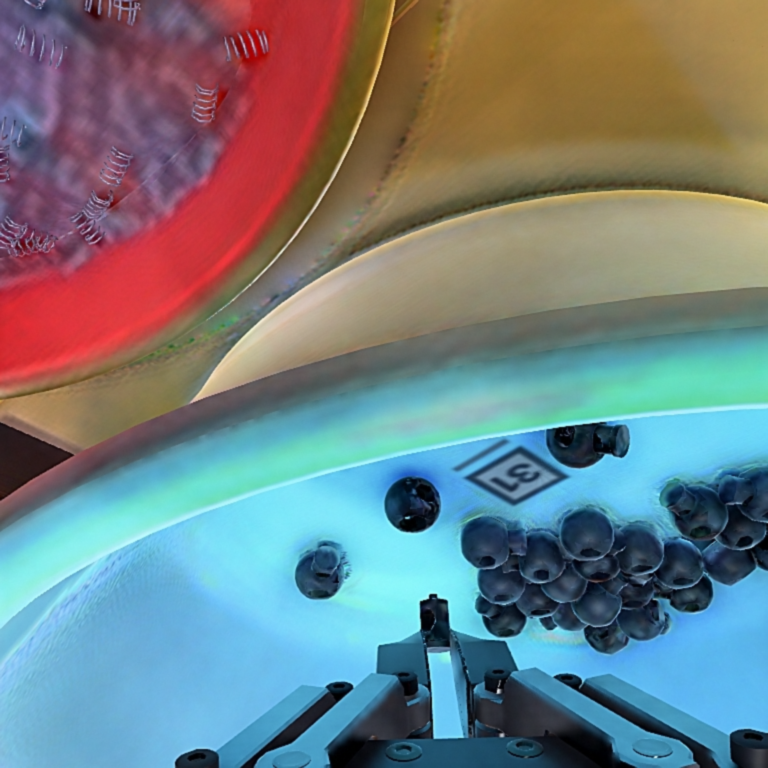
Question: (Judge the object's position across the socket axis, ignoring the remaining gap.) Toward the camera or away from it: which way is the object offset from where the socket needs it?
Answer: Toward
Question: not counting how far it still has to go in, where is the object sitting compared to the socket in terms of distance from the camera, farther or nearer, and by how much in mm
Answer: nearer, 3.7 mm
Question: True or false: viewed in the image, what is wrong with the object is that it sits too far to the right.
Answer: True
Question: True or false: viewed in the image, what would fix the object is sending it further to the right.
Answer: False
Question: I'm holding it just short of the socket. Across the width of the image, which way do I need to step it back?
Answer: To the left.
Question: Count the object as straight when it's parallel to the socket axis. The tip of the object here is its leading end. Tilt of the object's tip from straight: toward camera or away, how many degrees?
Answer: Toward, 11.8°
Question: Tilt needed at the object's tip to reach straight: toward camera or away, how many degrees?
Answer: Away, 11.8°
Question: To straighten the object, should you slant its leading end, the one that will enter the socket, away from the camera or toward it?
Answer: away
